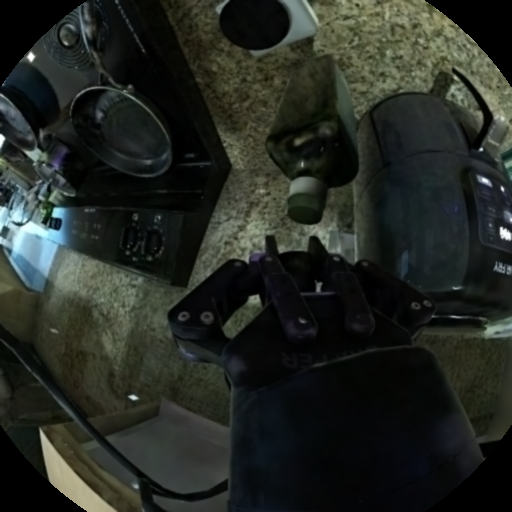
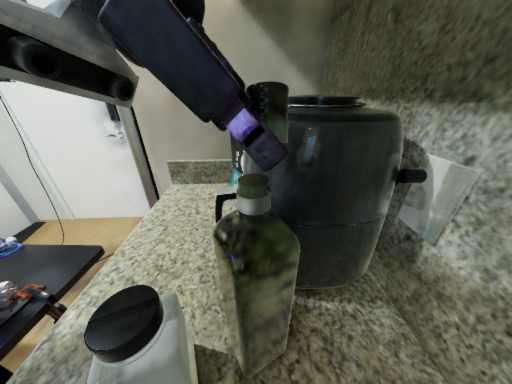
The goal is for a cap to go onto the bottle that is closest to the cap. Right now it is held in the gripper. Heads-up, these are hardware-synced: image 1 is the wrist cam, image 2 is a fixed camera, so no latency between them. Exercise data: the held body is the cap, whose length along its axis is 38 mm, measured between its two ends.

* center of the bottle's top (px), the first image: (304, 216)
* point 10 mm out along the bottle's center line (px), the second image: (253, 168)
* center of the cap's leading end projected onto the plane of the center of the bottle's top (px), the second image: (266, 180)
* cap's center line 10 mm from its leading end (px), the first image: (294, 271)

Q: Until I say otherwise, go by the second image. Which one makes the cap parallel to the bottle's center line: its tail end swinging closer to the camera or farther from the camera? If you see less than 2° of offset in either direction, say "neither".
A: closer

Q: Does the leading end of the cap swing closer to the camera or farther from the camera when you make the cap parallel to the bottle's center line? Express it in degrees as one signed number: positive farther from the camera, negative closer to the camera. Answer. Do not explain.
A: 14

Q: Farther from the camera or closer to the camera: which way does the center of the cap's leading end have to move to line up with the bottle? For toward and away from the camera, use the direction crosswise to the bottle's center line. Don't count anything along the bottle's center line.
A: farther
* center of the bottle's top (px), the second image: (253, 179)
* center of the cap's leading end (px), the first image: (293, 258)
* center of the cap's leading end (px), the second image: (267, 143)
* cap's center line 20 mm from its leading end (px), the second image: (267, 115)
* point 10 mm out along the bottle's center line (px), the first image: (302, 227)
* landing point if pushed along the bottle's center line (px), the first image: (300, 222)

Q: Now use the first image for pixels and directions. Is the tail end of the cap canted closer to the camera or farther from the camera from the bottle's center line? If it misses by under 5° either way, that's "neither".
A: neither

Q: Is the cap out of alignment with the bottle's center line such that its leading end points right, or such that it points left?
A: left

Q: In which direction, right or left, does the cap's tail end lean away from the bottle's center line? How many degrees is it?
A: 14° right
